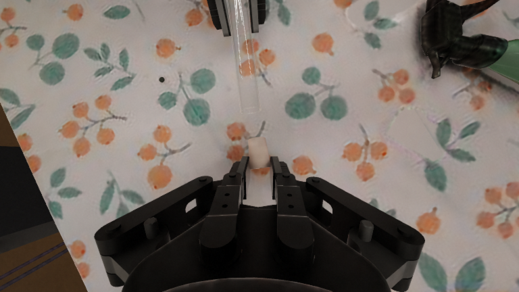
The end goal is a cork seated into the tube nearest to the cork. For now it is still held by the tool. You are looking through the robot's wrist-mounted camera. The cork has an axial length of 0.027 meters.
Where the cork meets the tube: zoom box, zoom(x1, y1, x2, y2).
zoom(200, 100, 300, 200)
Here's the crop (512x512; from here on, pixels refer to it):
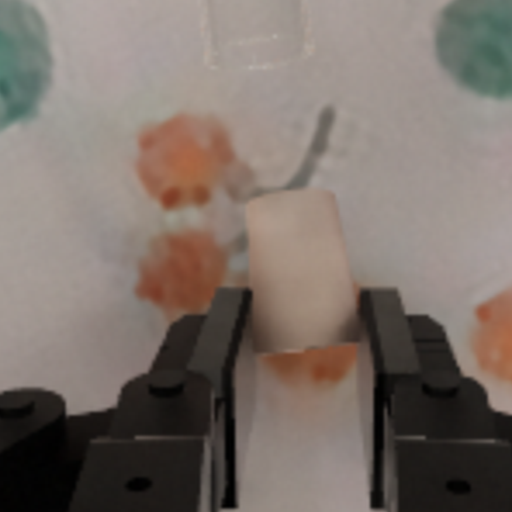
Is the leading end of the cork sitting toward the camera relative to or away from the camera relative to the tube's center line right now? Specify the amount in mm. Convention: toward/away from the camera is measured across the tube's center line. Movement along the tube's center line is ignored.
Hard to tell from this view: probably between 5 mm toward and 6 mm away. A closer look or another angle would help.
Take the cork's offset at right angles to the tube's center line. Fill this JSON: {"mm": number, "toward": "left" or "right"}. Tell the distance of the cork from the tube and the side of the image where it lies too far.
{"mm": 3, "toward": "right"}
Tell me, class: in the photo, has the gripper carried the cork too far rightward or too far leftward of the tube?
It has carried it too far rightward.
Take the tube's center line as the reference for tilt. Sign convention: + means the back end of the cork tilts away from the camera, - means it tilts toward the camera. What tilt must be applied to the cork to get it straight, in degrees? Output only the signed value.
+5
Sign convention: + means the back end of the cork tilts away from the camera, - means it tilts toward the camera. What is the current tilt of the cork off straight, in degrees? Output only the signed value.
-5
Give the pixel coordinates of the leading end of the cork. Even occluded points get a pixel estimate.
(290, 197)
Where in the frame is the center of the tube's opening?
(259, 56)
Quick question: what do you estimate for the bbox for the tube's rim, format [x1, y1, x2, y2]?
[212, 42, 306, 70]
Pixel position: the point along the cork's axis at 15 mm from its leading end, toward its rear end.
(300, 281)
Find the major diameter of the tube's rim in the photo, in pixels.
95
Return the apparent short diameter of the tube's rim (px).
25
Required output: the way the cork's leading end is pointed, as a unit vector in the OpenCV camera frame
[-0.12, -0.98, 0.14]
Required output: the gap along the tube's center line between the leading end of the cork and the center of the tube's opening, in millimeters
26
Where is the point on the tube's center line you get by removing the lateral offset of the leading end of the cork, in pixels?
(276, 199)
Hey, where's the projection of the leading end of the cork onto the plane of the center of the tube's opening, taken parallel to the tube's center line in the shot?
(273, 55)
